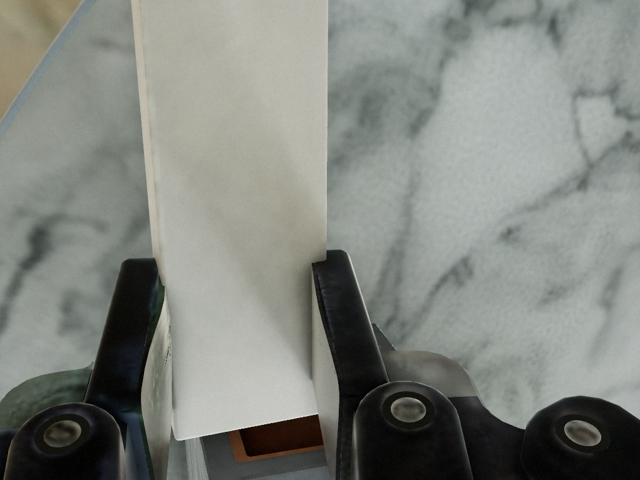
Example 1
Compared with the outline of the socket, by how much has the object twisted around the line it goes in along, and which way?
Anticlockwise, 2.5°.

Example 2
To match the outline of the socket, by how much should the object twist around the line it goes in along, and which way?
Clockwise, 2.5°.

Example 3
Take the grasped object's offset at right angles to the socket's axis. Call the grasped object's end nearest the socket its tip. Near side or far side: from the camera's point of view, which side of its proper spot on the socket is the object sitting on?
Near side

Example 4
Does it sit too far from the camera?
No.

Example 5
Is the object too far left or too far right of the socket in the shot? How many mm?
Left, 11.7 mm

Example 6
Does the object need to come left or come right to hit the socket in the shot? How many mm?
Right, 11.7 mm

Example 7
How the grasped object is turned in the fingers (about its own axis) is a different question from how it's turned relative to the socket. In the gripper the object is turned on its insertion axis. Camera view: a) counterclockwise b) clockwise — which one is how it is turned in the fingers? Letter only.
a
